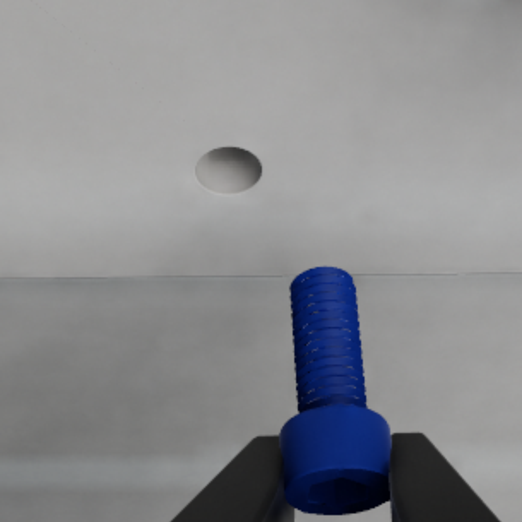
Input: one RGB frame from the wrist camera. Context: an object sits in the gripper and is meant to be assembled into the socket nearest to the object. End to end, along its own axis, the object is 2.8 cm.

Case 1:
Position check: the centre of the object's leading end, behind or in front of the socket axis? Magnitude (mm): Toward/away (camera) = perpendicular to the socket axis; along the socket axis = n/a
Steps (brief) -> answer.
Leading end at [322, 285], socket at [228, 171]
Gap along the axis ≈ 23.7 mm
Pushed straight in, it lands at [310, 150]
Its miss has a component of 16.1 px toward the viewer
Scale that way ≈ 5.27 px/mm
Offset = 16.1 / 5.27 = 3.1 mm
Final answer: 3.1 mm in front
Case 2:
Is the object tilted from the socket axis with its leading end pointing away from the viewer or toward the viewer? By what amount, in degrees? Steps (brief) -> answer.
Leading end at [322, 285]
20 mm back along its center line: [333, 428]
If it were straight, that would be at [334, 421]
The difference has a component of 7.4 px away from the viewer
At about 4.73 px/mm, that's 7.4 / 4.73 = 1.6 mm
Its back end leans asin(1.6 / 20) = 5° that way, so its leading end points toward the viewer
Final answer: 5 degrees toward
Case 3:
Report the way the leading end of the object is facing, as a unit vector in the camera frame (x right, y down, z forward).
[-0.02, -0.85, 0.52]
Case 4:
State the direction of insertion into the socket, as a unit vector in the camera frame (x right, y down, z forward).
[-0.01, -0.81, 0.59]
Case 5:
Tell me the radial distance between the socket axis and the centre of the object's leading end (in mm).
11.8
